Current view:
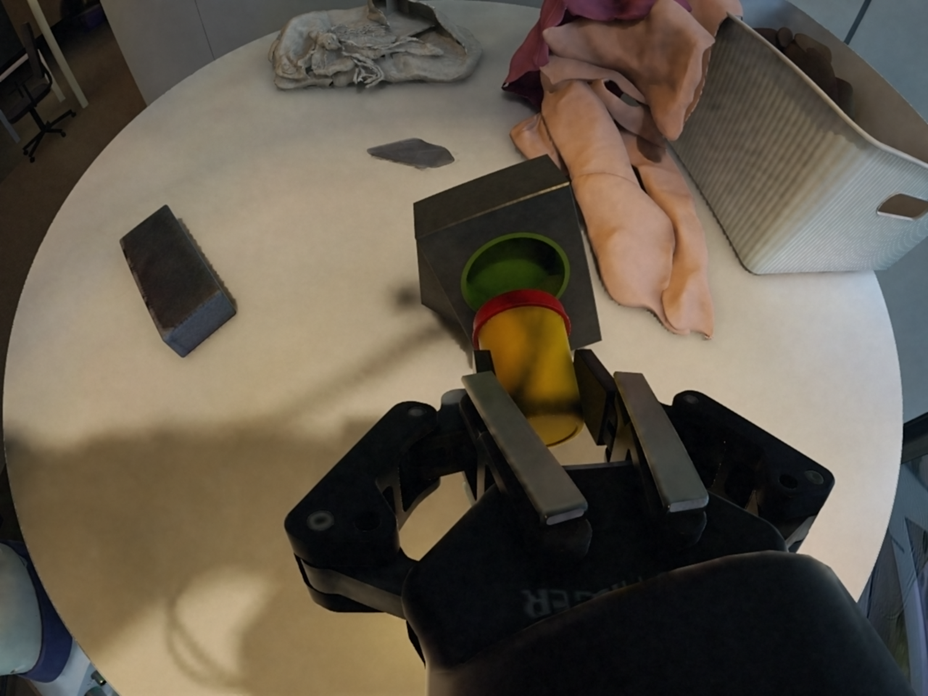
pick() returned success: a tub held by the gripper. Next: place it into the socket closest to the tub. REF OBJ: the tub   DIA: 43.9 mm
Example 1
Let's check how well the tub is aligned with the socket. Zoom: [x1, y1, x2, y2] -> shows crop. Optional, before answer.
[350, 130, 700, 480]
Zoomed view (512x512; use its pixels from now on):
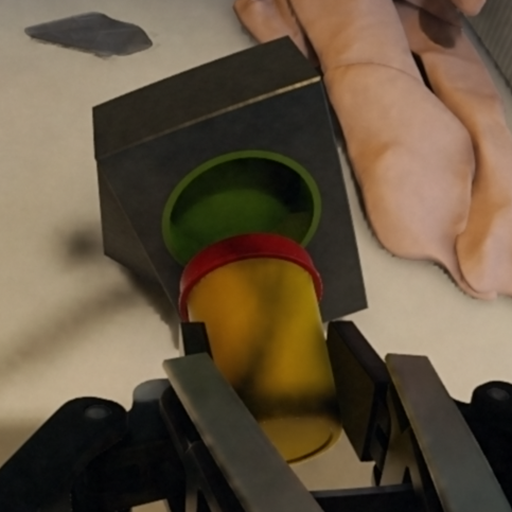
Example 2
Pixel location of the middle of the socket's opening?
(243, 220)
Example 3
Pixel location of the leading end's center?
(247, 278)
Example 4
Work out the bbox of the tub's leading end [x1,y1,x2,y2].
[180, 231, 312, 318]
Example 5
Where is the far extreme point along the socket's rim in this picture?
(259, 271)
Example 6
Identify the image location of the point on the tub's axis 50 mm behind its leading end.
(273, 421)
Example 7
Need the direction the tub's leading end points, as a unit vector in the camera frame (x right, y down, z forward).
[-0.07, -0.80, 0.59]
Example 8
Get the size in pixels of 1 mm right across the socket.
3.3
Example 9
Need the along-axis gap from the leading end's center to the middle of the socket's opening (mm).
8.4 mm
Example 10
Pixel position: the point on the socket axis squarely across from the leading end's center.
(249, 237)
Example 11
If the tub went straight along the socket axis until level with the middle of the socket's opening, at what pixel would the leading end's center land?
(241, 260)
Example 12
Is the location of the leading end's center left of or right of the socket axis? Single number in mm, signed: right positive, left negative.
-4.4
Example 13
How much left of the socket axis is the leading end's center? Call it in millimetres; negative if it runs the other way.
4.4
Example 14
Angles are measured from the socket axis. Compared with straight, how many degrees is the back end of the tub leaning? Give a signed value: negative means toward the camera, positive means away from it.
+6.3°
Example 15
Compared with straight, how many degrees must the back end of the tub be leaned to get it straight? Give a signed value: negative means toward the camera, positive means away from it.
-6.3°
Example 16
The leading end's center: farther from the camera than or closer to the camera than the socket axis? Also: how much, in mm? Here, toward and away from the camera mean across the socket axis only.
Farther, 15.7 mm
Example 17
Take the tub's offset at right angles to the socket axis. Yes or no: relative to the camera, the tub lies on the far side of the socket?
Yes
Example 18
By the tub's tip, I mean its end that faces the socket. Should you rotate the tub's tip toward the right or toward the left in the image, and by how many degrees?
Toward the left, 4.8°
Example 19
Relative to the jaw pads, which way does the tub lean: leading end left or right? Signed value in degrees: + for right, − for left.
-2.6
